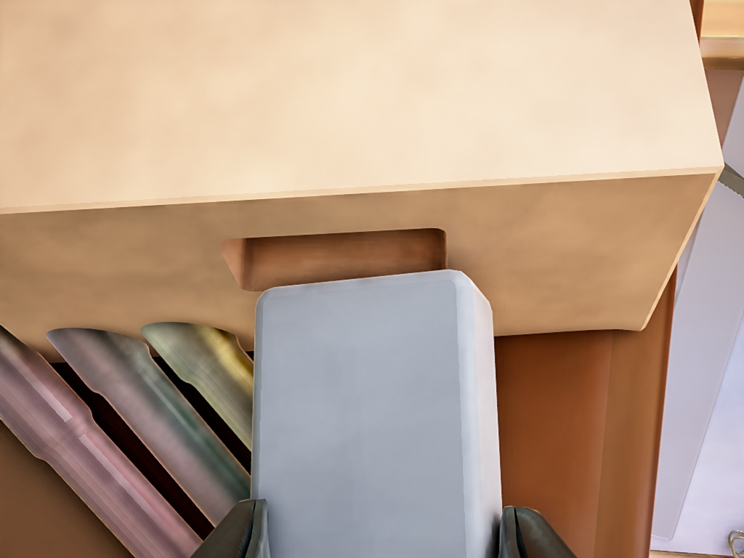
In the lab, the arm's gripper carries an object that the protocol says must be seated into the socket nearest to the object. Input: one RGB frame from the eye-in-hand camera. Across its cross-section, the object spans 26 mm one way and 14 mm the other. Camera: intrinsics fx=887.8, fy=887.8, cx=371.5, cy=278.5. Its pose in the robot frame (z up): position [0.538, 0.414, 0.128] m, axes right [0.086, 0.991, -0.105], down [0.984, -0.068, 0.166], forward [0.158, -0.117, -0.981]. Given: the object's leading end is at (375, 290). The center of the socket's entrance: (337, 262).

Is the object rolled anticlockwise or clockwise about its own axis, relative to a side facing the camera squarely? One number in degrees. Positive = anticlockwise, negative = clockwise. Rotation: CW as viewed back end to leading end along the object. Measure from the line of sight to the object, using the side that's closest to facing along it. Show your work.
Across its leading end, its midline runs from (277, 299) to (480, 280)
Square to the camera, that would run from (269, 291) to (481, 288)
So it's rolled about 18° anticlockwise
Final answer: +18

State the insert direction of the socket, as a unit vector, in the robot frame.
[-0.82, 0.00, -0.57]

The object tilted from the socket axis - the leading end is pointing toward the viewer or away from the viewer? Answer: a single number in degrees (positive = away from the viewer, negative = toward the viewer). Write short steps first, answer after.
If it were straight, the object would be seen about 65° from end-on
It's seen about 75° from end-on
Its back end leans 75 - 65 = 10° away from the viewer, so its leading end points toward the viewer
Final answer: -10

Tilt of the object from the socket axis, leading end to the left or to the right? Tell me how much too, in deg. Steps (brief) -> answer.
Leading end at (375, 290)
20 mm back along its center line: (377, 460)
If it were straight, that would be at (377, 455)
The difference has a component of 0.5 px to the right
At about 8.93 px/mm, that's 0.5 / 8.93 = 0.1 mm
Its back end leans asin(0.1 / 20) = 0° that way
Final answer: 0°

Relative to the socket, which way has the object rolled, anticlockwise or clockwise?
Anticlockwise

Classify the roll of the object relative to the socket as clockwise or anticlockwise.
Anticlockwise

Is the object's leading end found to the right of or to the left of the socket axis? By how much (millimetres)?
Right, 4.6 mm

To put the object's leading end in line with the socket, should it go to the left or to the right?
Left

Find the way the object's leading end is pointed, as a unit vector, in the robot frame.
[-0.90, 0.02, -0.43]
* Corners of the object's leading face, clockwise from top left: (253, 285), (467, 263), (491, 294), (299, 312)
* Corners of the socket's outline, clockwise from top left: (214, 239), (446, 227), (448, 282), (242, 292)
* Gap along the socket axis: 3.8 mm
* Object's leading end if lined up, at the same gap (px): (336, 290)
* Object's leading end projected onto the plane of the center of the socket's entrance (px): (374, 262)
